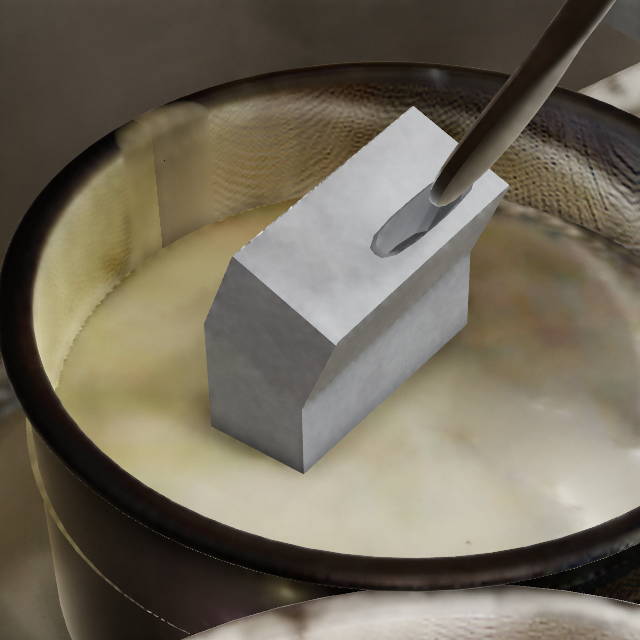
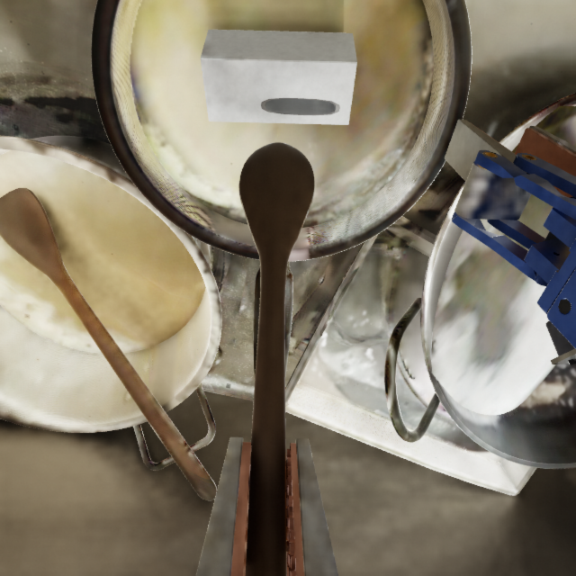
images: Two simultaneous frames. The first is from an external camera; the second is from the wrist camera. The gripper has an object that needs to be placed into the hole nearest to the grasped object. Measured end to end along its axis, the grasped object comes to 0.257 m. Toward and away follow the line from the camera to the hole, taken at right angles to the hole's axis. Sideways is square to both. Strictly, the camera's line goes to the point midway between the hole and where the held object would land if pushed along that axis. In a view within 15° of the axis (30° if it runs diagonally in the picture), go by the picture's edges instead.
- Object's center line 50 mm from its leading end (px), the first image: (534, 79)
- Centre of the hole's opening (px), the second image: (300, 106)
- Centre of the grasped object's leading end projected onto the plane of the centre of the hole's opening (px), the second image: (279, 117)
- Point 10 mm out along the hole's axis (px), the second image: (300, 116)
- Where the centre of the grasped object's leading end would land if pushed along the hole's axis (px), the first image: (418, 250)
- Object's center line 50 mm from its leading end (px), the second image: (276, 215)
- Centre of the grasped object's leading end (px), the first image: (450, 192)
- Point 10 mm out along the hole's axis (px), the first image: (435, 190)
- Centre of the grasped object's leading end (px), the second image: (278, 145)

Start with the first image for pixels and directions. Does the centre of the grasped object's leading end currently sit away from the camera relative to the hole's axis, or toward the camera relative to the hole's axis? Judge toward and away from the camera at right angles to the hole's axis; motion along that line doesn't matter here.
Toward

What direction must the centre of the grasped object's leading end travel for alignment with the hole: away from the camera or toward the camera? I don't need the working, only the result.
Away

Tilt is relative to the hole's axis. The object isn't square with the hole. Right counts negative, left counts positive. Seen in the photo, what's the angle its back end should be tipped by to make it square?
5°

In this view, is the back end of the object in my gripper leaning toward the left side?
No
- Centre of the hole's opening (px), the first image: (423, 212)
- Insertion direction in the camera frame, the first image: [-0.27, 0.53, 0.80]
